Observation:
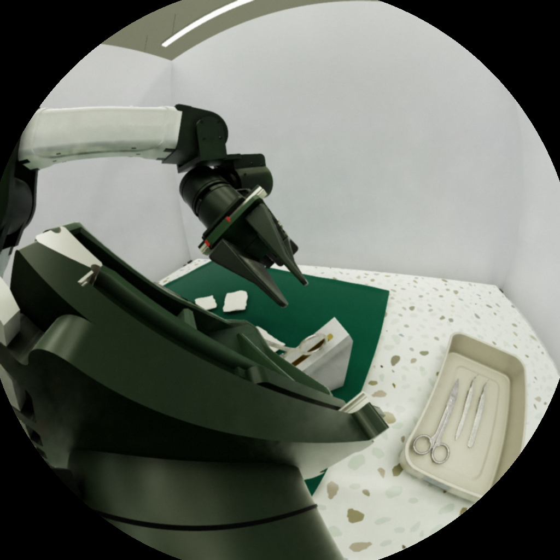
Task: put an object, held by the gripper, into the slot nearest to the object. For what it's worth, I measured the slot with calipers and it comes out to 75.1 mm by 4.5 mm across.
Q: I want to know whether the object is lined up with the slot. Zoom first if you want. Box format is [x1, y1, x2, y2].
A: [240, 290, 400, 450]
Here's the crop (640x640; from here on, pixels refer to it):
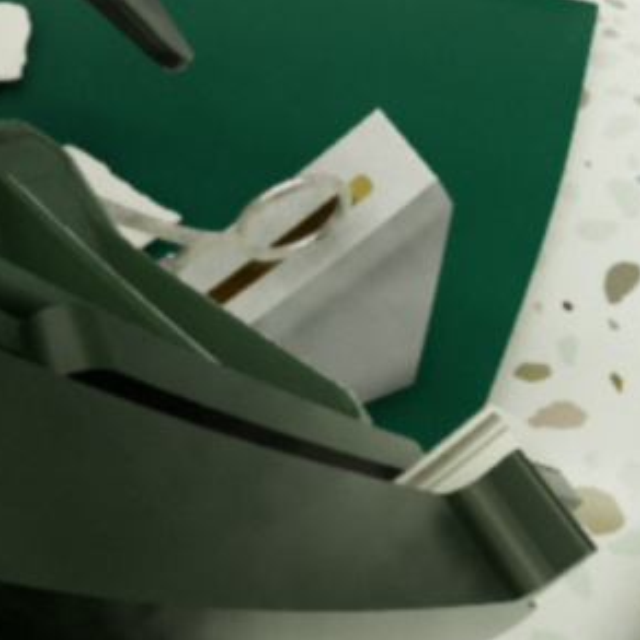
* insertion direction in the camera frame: [0.41, 0.41, 0.81]
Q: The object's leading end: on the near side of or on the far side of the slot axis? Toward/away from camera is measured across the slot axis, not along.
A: near side
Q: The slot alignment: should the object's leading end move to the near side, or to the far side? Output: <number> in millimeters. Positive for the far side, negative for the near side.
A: 5.6
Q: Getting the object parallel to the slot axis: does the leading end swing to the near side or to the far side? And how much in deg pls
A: far side, 14°
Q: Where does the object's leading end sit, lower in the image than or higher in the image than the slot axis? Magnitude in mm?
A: lower, 1.5 mm
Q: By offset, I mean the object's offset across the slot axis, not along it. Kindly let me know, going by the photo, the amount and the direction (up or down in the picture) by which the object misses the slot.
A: Down, 1.5 mm
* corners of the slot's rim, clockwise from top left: [97, 369], [346, 186], [358, 201], [106, 384]
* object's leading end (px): [242, 301]
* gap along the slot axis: 1.9 mm
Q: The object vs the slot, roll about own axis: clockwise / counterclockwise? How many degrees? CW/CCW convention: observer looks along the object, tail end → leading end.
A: counterclockwise, 1°
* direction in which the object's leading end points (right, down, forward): [0.58, 0.53, 0.61]
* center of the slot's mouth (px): [223, 292]
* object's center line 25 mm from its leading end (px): [180, 274]
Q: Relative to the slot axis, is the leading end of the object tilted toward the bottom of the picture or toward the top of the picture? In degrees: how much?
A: down, 9°
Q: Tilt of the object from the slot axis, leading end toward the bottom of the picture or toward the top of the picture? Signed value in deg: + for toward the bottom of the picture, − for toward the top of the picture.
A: 9
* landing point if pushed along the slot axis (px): [245, 301]
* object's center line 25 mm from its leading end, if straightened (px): [201, 296]
